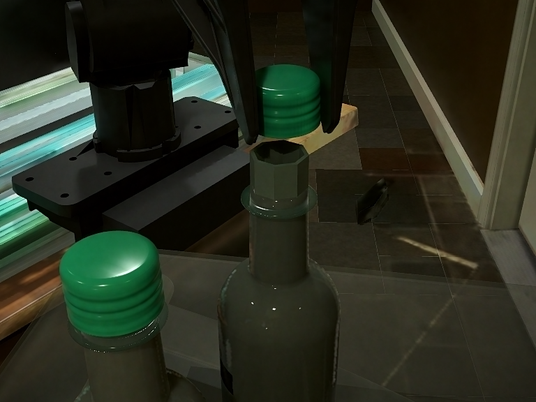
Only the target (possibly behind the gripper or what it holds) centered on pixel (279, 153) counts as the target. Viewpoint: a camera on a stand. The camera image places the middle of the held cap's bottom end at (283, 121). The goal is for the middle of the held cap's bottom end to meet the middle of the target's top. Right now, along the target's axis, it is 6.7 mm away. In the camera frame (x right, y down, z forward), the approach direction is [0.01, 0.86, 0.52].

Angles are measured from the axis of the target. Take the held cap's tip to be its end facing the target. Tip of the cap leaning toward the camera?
No
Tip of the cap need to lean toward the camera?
Yes
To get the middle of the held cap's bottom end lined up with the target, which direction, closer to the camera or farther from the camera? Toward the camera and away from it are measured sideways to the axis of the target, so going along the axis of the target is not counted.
closer
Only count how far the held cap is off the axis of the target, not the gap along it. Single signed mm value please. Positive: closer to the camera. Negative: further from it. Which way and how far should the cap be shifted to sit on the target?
10.9
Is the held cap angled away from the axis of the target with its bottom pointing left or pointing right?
right
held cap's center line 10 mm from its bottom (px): (283, 95)
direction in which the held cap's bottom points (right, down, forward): [0.04, 0.83, 0.56]
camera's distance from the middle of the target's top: 22.5 cm
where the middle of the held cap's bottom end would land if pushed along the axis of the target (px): (283, 138)
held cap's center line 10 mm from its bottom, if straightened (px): (283, 94)
